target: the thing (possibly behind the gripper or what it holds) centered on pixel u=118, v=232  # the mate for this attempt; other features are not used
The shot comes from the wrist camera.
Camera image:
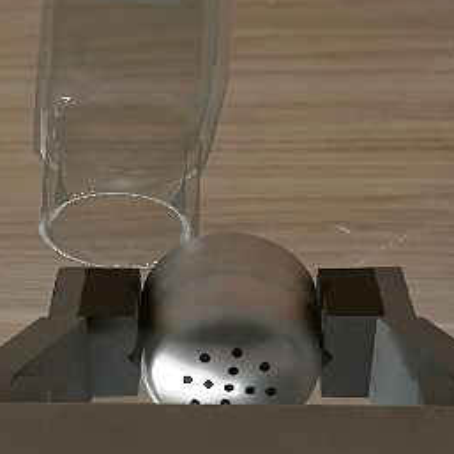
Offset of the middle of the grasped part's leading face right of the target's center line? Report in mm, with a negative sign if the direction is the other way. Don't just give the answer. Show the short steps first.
Leading end at [228, 307], target at [118, 232]
Gap along the axis ≈ 13.0 mm
Pushed straight on, it lands at [228, 246]
Its miss has a component of 110.8 px right
Scale that way ≈ 5.3 px/mm
Offset = 110.8 / 5.3 = 20.9 mm
=> 20.9
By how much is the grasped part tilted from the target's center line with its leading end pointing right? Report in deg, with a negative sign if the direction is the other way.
1
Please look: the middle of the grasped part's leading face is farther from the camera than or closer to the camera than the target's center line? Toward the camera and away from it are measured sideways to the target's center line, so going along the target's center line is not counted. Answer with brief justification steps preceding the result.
Leading end at [228, 307], target at [118, 232]
Gap along the axis ≈ 13.0 mm
Pushed straight on, it lands at [228, 246]
Its miss has a component of 10.7 px farther from the camera
Scale that way ≈ 2.7 px/mm
Offset = 10.7 / 2.7 = 4.0 mm
=> Farther
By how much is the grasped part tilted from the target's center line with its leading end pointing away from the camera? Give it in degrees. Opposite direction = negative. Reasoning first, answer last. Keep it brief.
If it were straight, the grasped part would be seen about 63° from end-on
It's seen about 36° from end-on
Its tail end leans 63 - 36 = 27° closer to the camera, so its leading end points farther from the camera
=> 27
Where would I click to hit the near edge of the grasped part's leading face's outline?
[235, 232]
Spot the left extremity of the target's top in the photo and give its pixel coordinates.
[37, 229]
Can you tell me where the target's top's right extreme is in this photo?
[199, 234]
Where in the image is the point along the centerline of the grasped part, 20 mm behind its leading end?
[229, 378]
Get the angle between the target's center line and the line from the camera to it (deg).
59°
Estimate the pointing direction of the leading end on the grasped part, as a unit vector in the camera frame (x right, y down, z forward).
[0.06, -0.55, 0.83]
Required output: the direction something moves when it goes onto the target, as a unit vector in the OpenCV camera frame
[0.04, -0.87, 0.49]
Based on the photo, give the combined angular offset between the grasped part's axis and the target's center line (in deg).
27°
